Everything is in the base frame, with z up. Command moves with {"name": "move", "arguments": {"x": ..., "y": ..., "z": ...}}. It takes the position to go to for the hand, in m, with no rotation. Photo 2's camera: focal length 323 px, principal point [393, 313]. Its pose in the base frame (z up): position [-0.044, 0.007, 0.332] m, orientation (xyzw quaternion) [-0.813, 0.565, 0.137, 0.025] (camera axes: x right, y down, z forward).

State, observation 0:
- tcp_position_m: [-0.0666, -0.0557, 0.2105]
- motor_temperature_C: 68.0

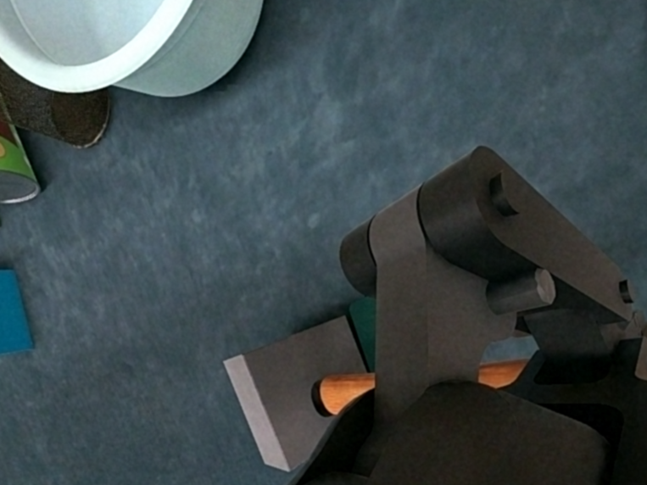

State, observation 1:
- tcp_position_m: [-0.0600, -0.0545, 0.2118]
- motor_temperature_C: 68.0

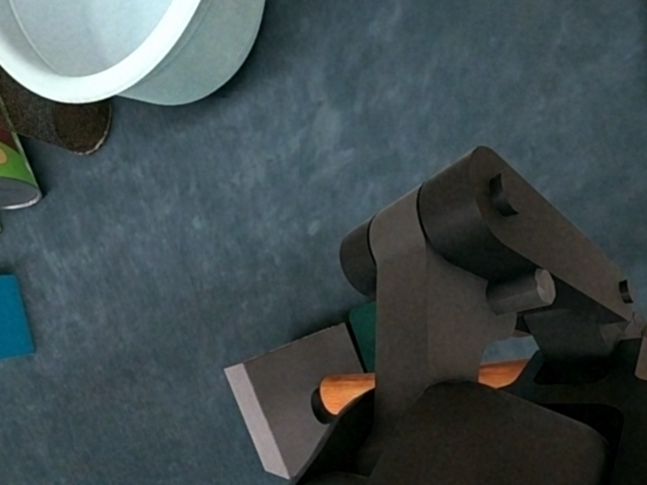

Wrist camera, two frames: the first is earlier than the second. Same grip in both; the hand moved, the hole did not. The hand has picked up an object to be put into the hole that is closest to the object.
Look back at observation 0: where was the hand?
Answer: [-0.0666, -0.0557, 0.2105]

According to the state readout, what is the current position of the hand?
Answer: [-0.0600, -0.0545, 0.2118]
